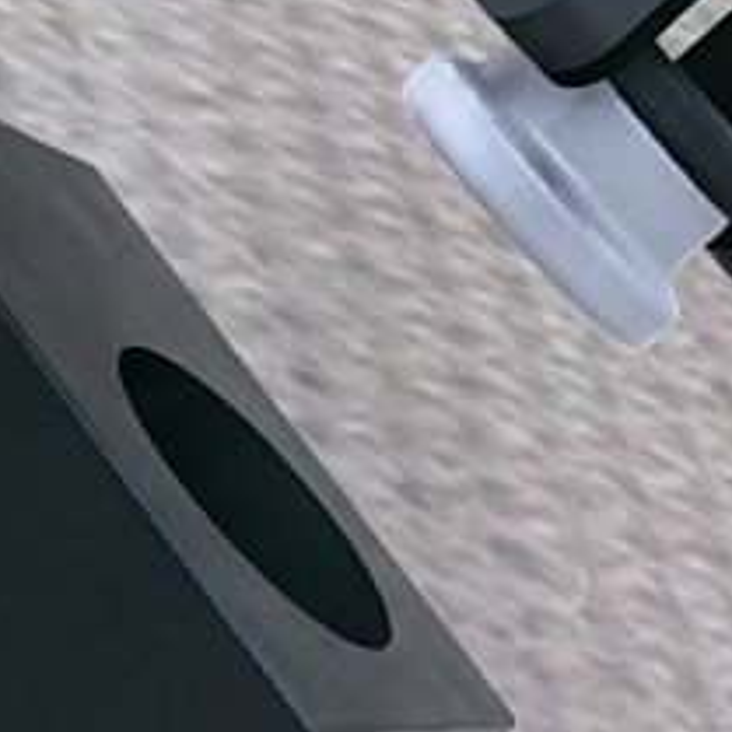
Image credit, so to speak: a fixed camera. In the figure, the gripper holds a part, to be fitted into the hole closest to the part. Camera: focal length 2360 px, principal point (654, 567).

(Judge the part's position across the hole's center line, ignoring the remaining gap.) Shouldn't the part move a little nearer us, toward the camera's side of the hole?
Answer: Yes
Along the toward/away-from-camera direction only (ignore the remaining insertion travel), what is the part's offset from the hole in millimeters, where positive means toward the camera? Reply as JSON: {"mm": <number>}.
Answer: {"mm": -1.5}
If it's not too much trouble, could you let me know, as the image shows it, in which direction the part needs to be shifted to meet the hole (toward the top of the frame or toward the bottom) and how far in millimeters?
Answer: Toward the bottom of the frame, 2.4 mm
